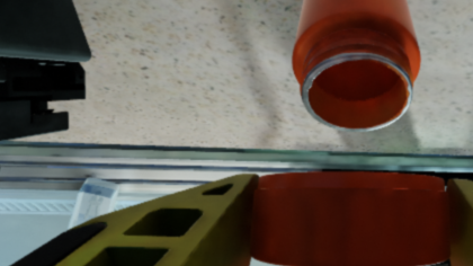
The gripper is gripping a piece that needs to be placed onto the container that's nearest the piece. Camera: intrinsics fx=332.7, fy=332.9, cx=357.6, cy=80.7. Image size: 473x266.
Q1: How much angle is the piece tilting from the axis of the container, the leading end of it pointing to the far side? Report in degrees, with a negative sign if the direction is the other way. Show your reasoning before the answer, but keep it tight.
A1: If it were straight, the piece would be seen about 60° from end-on
It's seen about 86° from end-on
Its rear end leans 86 - 60 = 26° to the far side, so its leading end points to the near side
Answer: -26
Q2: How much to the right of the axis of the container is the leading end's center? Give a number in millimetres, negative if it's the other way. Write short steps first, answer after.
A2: Leading end at (351, 179), container at (357, 98)
Gap along the axis ≈ 36.4 mm
Pushed straight on, it lands at (351, 87)
Its miss has a component of 5.9 px left
Scale that way ≈ 2.76 px/mm
Offset = 5.9 / 2.76 = 2.1 mm
Answer: -2.1
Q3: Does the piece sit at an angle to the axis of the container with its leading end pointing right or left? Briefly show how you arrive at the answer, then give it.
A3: Leading end at (351, 179)
10 mm back along its center line: (351, 218)
If it were straight, that would be at (352, 215)
The difference has a component of 1.1 px left
At about 3.82 px/mm, that's 1.1 / 3.82 = 0.3 mm
Its rear end leans asin(0.3 / 10) = 2° that way, so its leading end points right
Answer: Right
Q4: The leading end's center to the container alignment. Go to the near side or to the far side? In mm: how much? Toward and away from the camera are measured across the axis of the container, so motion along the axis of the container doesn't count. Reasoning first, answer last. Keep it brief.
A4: Leading end at (351, 179), container at (357, 98)
Gap along the axis ≈ 36.4 mm
Pushed straight on, it lands at (351, 87)
Its miss has a component of 10.8 px to the near side
Scale that way ≈ 1.93 px/mm
Offset = 10.8 / 1.93 = 5.6 mm
Answer: Far side, 5.6 mm
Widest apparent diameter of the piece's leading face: 184 px
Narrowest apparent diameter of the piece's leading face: 14 px
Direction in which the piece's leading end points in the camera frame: [0.01, -0.94, 0.35]
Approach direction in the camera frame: [-0.02, -0.69, 0.72]
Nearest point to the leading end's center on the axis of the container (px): (359, 189)
